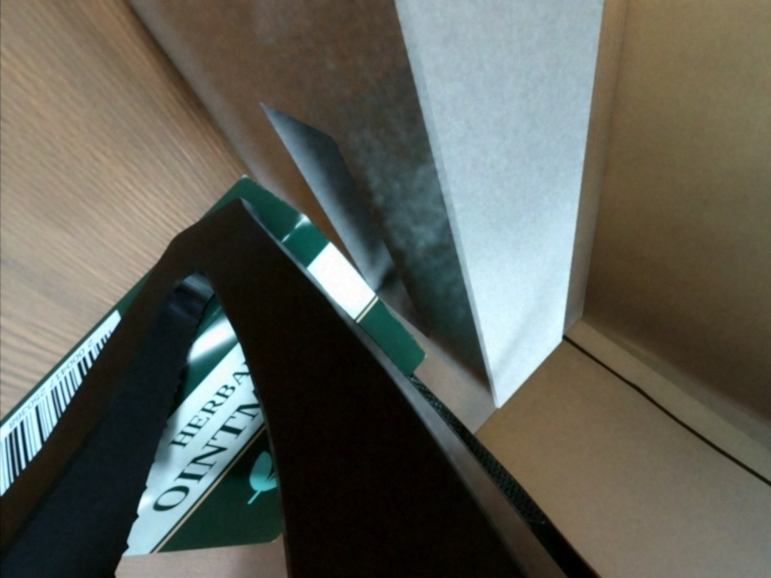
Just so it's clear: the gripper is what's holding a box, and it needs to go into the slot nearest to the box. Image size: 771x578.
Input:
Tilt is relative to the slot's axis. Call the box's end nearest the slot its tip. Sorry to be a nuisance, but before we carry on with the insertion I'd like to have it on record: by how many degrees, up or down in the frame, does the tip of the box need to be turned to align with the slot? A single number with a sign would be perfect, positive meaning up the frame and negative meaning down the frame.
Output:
-7°
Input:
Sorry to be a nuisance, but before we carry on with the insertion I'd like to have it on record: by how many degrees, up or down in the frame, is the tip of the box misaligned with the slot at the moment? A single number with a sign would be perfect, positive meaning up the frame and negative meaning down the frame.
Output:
+7°
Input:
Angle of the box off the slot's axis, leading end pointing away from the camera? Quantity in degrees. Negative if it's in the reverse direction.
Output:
-3
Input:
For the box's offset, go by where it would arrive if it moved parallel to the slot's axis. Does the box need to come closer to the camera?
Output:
No.
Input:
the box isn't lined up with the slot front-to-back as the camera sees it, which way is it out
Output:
forward, toward the camera
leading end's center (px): [357, 281]
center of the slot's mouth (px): [361, 244]
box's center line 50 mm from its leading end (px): [206, 453]
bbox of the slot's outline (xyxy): [258, 100, 430, 340]
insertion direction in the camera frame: [0.72, -0.66, 0.19]
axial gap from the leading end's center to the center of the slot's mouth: 7.3 mm
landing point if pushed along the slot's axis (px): [379, 260]
